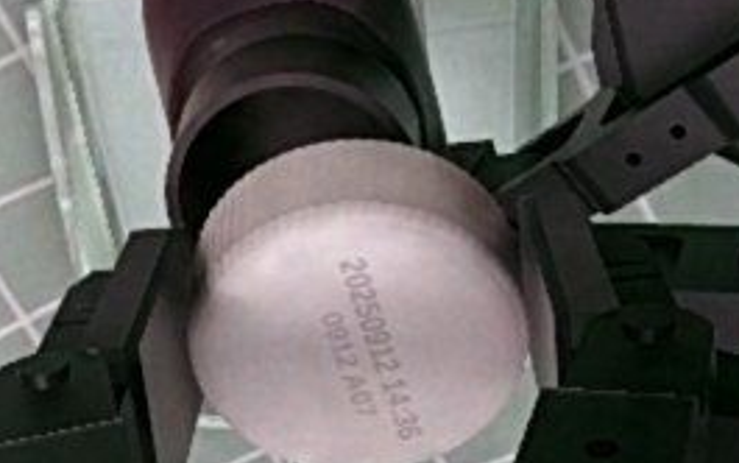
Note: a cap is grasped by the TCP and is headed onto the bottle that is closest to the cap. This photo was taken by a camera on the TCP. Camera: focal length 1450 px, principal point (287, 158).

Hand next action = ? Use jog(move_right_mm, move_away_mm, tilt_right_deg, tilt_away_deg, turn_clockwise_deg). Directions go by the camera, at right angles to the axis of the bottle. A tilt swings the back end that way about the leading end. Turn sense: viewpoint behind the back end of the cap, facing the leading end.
jog(-8.6, -5.7, -2, -11, 0)
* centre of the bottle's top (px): (294, 196)
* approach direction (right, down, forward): [0.04, -0.38, 0.93]
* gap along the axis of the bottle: 10.8 mm
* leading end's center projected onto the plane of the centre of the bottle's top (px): (355, 238)
